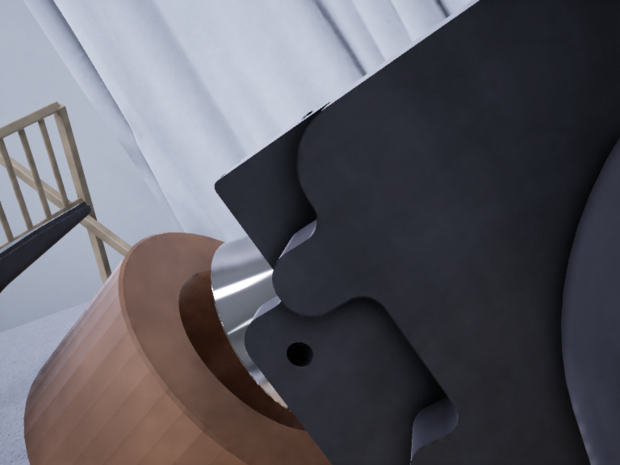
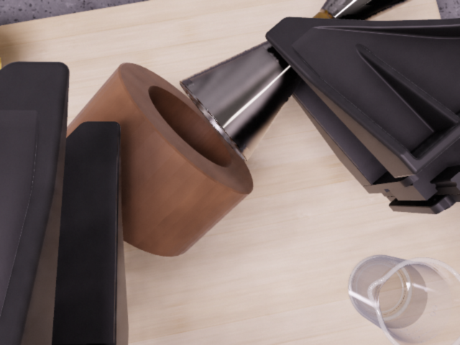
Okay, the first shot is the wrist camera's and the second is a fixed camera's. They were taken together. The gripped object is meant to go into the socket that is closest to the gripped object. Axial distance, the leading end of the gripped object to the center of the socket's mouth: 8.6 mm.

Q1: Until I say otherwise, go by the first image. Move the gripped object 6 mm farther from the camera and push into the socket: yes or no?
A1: No. Tilt the gripped object's tail end 16° left, pivoting on its leading end. Then make that move, and guide it straight in.
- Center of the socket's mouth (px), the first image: (266, 344)
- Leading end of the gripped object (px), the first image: (275, 326)
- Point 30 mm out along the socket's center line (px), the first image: (343, 259)
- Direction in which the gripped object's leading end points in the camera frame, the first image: [-0.79, 0.51, 0.33]
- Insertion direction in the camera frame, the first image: [-0.61, 0.71, 0.34]
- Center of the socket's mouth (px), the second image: (192, 126)
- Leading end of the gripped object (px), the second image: (212, 122)
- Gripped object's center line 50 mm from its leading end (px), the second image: (298, 49)
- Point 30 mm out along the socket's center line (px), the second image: (238, 78)
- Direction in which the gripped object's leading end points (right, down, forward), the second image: [-0.76, 0.65, 0.00]
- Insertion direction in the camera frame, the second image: [-0.70, 0.66, 0.27]
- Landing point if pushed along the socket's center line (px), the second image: (199, 135)
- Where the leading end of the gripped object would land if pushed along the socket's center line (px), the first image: (253, 350)
